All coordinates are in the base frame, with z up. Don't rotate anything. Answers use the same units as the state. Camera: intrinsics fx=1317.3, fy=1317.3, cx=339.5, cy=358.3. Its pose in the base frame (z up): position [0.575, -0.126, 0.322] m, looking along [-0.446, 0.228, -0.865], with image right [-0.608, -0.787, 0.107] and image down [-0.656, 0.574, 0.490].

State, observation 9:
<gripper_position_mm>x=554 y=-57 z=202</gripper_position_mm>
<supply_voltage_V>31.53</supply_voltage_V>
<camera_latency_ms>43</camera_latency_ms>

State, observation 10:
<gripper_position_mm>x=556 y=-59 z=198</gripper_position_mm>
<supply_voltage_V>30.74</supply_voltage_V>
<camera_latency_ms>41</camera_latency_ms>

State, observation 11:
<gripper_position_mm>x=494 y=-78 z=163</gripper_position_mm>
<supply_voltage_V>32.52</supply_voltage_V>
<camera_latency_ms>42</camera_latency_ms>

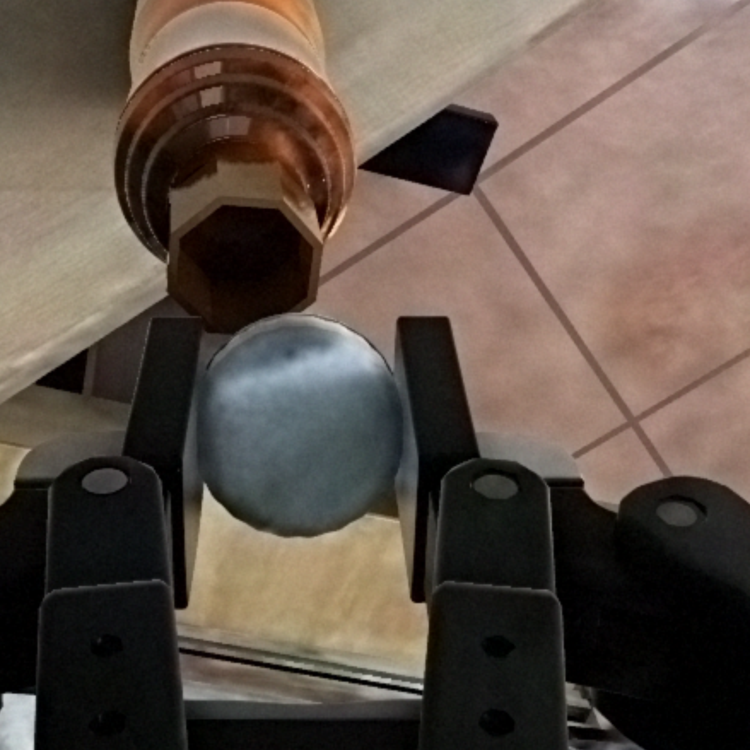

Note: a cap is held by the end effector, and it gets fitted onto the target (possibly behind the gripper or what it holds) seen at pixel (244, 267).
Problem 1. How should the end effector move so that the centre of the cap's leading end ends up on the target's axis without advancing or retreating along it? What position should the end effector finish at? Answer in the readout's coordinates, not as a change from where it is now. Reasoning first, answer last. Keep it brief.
Now at x=494 y=-78 z=163
Move by x=16 y=-4 z=0
x: 494 + 16 = 510
y: -78 - 4 = -82
z: 163 + 0 = 163
=> x=510 y=-82 z=163

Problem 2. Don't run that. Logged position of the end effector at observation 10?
x=556 y=-59 z=198
